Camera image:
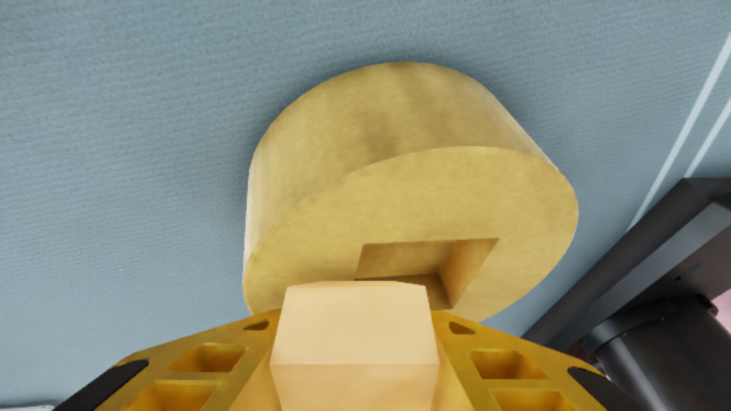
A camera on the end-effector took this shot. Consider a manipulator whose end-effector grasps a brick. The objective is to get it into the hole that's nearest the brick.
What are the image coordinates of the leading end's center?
(357, 313)
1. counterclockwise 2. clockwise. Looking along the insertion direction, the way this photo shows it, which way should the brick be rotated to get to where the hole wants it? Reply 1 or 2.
2
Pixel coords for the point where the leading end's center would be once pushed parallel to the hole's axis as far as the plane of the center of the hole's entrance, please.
(354, 294)
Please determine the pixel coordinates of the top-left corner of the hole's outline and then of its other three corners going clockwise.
(363, 243), (500, 237), (452, 309), (343, 319)
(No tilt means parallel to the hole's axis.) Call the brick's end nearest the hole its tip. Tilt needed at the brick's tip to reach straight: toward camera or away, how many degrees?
Toward, 13°
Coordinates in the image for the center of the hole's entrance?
(415, 282)
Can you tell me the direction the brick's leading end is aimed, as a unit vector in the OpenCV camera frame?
[0.00, -0.58, 0.82]
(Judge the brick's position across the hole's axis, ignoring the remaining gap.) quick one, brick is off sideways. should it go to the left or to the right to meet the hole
to the right
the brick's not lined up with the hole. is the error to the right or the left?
to the left
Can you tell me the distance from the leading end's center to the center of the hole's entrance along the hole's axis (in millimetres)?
5.8 mm
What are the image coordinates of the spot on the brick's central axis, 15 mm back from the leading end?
(356, 365)
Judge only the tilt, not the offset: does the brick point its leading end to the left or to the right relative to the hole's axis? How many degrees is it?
Right, 8°
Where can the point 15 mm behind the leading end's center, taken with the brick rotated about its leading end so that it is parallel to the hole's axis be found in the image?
(368, 370)
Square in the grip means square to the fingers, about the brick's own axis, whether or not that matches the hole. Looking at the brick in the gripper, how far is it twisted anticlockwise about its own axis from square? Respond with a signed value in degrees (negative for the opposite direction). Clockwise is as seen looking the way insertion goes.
0
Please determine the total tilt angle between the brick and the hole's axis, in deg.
15°
